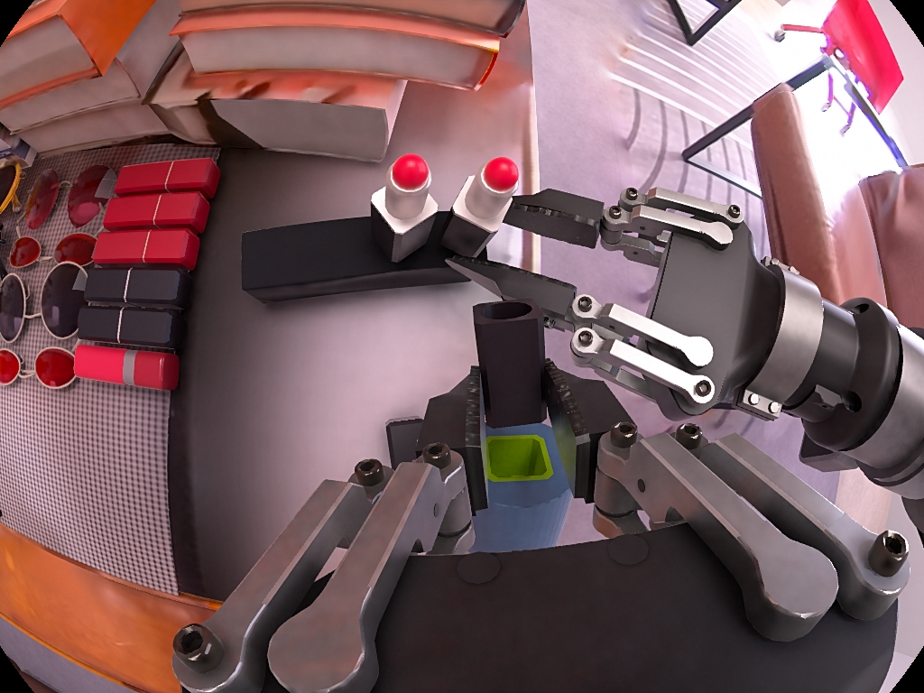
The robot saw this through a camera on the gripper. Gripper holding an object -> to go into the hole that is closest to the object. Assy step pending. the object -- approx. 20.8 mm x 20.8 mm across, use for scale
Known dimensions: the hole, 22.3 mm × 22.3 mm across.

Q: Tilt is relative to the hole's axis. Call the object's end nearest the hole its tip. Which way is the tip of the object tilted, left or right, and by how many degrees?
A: Right, 8 degrees

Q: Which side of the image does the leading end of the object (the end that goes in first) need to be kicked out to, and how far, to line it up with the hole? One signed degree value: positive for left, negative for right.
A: 8°

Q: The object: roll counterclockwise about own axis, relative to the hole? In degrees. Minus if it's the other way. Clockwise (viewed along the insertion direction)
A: -1

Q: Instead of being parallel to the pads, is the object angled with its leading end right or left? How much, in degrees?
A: 0°

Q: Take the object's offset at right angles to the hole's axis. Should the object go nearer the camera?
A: No

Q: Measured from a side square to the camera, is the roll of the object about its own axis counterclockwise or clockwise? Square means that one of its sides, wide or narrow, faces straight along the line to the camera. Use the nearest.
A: counterclockwise

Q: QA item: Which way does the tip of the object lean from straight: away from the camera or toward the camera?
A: The tip leans 3° toward the camera.

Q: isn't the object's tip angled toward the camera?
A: yes
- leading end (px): (514, 413)
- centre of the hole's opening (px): (516, 456)
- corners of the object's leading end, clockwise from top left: (485, 402), (536, 396), (546, 425), (488, 432)
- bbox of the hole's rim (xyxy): [487, 438, 548, 477]
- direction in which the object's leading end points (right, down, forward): [0.13, 0.91, 0.39]
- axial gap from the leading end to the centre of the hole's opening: 25.8 mm
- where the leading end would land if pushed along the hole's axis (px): (509, 464)
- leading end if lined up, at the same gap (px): (522, 406)
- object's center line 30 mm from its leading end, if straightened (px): (520, 338)
